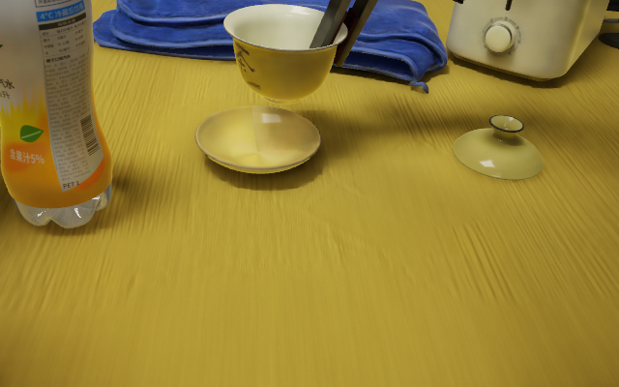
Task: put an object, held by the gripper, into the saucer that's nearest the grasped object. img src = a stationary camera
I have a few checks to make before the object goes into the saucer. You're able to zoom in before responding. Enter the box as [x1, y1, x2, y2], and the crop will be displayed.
[130, 10, 420, 300]
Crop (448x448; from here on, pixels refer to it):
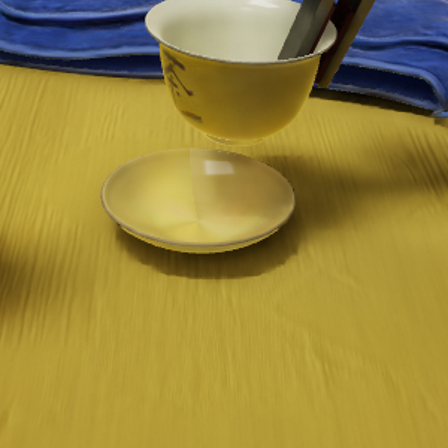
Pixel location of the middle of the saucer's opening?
(199, 192)
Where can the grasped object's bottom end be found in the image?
(235, 131)
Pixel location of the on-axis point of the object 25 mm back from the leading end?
(238, 84)
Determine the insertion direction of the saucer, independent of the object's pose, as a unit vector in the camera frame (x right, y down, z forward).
[-0.07, 0.82, 0.57]
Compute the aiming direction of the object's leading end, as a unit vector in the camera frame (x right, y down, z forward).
[-0.08, 0.81, 0.58]
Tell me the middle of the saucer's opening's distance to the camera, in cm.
48.8 cm
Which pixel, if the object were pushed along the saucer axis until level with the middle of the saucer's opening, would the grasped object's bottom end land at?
(233, 172)
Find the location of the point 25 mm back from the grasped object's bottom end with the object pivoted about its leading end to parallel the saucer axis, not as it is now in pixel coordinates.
(237, 84)
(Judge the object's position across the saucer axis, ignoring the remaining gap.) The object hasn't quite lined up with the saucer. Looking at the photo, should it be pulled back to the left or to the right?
It should be pulled back to the left.
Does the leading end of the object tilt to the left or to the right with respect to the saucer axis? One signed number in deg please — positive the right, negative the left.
-1
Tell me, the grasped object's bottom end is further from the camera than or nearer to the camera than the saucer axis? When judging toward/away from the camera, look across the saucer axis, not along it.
further
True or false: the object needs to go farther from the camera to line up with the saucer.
False
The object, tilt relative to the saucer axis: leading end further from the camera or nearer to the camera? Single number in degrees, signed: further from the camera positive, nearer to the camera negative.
0
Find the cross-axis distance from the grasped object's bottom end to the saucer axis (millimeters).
27.6 mm
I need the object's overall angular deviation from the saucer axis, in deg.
1 deg
